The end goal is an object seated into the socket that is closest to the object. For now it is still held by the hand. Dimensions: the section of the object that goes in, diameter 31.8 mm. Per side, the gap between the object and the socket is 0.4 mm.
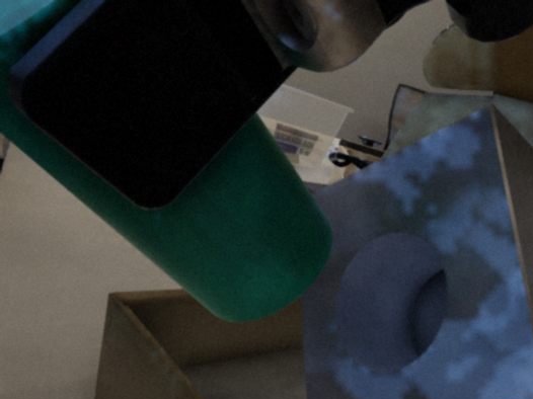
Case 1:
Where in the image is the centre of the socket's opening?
(386, 301)

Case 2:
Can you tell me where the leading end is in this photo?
(267, 260)

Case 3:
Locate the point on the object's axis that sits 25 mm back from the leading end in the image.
(194, 177)

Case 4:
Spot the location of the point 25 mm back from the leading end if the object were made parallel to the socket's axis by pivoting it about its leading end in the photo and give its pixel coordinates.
(158, 228)

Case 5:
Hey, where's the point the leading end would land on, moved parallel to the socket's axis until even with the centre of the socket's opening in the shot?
(338, 281)

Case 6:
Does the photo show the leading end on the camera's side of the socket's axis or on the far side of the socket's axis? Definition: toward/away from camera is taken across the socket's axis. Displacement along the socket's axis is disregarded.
far side

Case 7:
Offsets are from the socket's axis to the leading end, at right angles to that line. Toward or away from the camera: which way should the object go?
Toward the camera

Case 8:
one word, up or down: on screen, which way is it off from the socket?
up

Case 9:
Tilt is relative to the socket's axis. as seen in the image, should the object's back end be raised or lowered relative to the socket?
it should be lowered.

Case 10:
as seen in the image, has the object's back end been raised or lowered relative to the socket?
it's been raised.

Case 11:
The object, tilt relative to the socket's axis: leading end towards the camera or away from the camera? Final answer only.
away

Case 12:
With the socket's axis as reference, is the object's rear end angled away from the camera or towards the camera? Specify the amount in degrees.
6° towards
